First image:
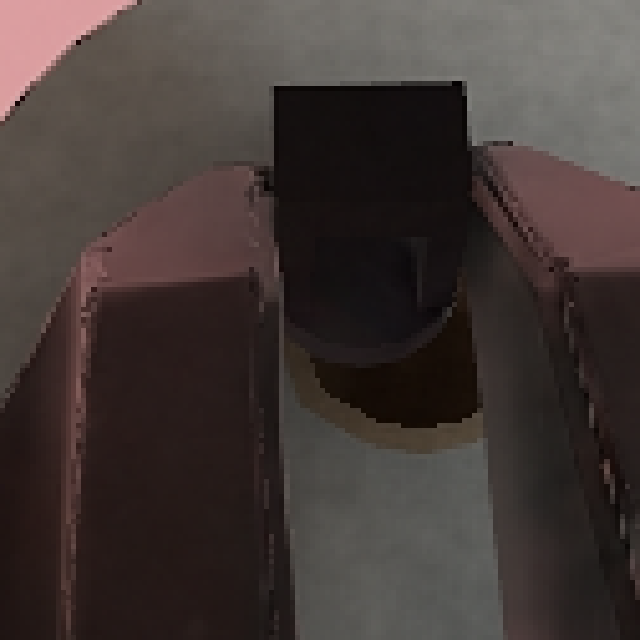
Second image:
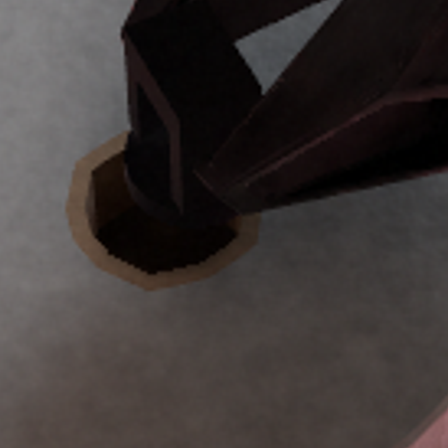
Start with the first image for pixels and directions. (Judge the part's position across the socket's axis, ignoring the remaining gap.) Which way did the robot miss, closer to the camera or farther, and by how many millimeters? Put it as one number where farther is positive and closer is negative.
-2 mm

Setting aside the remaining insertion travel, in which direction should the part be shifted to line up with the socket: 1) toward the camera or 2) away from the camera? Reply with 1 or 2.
2

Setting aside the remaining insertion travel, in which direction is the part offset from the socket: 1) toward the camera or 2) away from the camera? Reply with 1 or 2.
1

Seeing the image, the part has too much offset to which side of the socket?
The left
